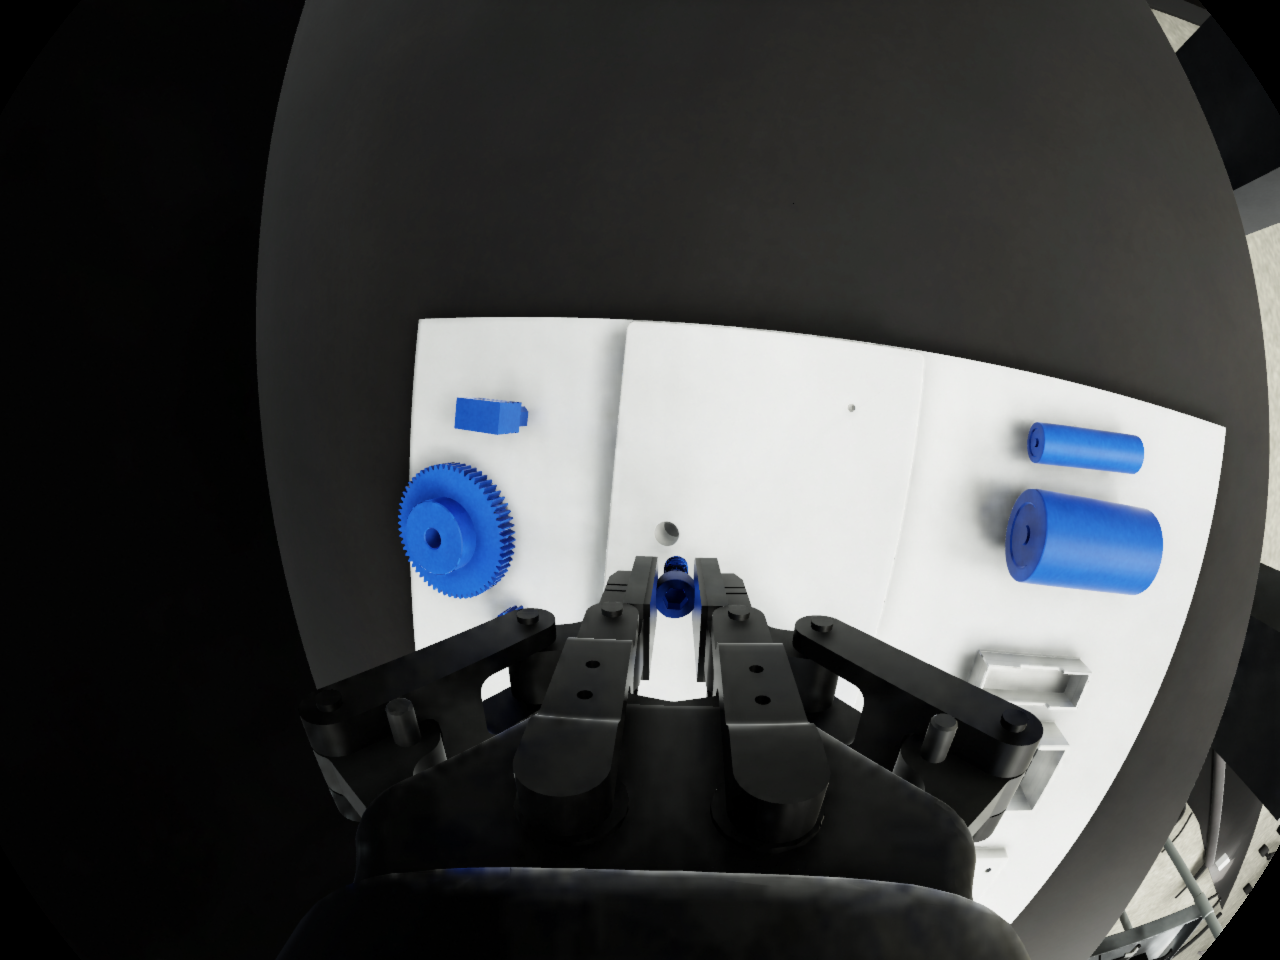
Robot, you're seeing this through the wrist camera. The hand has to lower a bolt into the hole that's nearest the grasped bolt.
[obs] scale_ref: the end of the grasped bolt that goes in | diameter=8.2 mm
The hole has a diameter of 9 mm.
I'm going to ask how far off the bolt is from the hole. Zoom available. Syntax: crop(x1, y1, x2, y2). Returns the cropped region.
crop(580, 480, 720, 620)
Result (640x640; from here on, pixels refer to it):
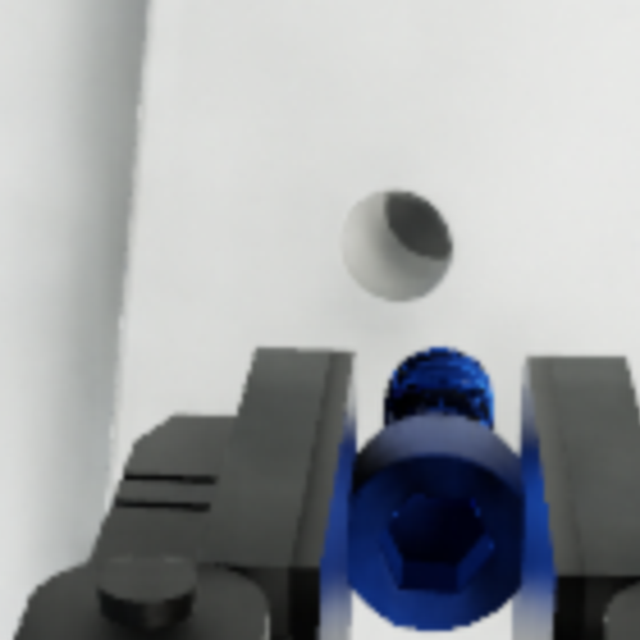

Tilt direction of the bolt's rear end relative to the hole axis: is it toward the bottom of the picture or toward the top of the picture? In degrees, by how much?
2 degrees down

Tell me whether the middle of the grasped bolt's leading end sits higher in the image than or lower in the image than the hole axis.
Lower
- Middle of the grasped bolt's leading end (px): (439, 396)
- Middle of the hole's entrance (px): (395, 246)
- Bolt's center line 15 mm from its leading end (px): (437, 470)
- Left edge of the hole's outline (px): (340, 242)
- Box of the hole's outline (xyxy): [341, 191, 449, 301]
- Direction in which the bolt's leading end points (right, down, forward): [0.08, -0.18, 0.98]
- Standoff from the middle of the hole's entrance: 0.0085 m
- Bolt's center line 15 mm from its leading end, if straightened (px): (389, 459)
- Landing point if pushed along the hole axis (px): (464, 365)
